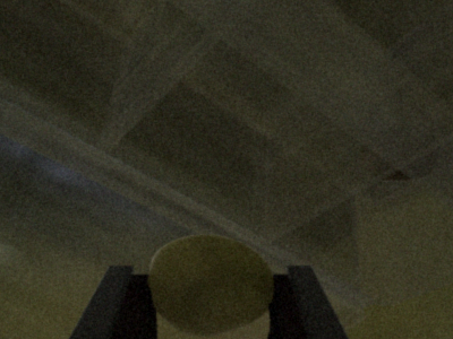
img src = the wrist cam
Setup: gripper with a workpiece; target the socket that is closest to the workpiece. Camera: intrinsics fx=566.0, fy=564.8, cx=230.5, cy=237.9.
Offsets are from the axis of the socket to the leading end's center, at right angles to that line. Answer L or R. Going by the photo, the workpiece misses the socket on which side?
L

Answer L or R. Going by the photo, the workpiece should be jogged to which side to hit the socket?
R

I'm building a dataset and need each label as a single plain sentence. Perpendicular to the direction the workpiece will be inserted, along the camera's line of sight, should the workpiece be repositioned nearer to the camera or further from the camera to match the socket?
It should be repositioned nearer to the camera.

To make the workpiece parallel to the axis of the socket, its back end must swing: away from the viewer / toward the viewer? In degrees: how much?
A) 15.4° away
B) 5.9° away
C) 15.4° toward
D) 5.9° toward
A

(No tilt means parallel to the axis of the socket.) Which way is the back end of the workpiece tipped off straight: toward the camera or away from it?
The back end is tipped toward the camera.

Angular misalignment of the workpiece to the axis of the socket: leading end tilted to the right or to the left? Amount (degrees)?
1.3° left

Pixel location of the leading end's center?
(209, 271)

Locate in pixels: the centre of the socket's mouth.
(247, 161)

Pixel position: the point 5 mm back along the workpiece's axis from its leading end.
(207, 298)

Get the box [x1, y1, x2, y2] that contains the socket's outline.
[103, 38, 395, 242]

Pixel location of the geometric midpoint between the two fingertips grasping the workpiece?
(210, 333)

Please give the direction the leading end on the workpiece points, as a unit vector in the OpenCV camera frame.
[0.03, -0.65, 0.76]

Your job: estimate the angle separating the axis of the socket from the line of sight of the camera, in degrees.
48.4

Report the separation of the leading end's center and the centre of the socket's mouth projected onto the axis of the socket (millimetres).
18.7

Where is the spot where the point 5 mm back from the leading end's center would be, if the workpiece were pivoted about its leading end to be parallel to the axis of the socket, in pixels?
(206, 304)

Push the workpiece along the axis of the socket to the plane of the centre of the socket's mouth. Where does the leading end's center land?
(219, 167)

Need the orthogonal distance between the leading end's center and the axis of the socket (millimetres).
4.6
